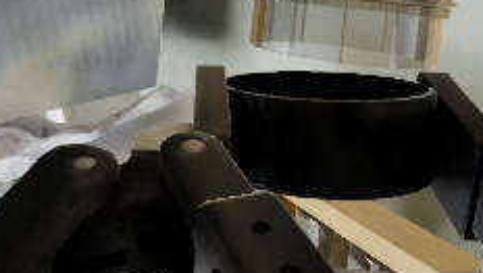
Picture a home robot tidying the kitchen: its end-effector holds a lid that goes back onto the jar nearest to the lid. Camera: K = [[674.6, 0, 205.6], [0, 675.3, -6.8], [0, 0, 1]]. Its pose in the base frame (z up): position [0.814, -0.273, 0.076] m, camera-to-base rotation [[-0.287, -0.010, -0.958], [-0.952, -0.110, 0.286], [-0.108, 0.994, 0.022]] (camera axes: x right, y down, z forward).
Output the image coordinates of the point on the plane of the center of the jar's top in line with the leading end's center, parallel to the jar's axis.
(327, 54)

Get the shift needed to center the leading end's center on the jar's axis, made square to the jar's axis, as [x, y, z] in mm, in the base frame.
[-3.8, -2.8, 0.0]

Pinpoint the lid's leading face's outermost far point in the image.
(326, 71)

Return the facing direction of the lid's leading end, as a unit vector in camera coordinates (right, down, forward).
[0.01, -1.00, -0.01]

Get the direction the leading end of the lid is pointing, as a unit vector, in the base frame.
[0.01, 0.09, -1.00]

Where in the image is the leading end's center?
(323, 83)

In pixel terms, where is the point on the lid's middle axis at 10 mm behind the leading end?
(323, 126)

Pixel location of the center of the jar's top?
(340, 54)

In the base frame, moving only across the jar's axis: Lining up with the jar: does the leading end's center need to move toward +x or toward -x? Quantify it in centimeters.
Hard to tell from this view: probably between 1.10 cm -x and 0.60 cm +x. I'd look again from closer, or from another side.

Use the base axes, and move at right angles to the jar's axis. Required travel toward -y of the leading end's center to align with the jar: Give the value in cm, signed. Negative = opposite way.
0.28

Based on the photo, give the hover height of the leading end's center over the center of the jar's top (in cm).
0.70

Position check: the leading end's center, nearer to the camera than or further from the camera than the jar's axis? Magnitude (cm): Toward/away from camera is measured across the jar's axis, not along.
Hard to tell from this view: probably between 1.80 cm nearer and 0.60 cm further. A closer look or another angle would help.

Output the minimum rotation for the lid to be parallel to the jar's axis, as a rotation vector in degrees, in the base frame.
[-5, 1, 0]

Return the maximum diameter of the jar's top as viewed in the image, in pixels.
188

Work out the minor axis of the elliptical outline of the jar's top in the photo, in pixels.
16
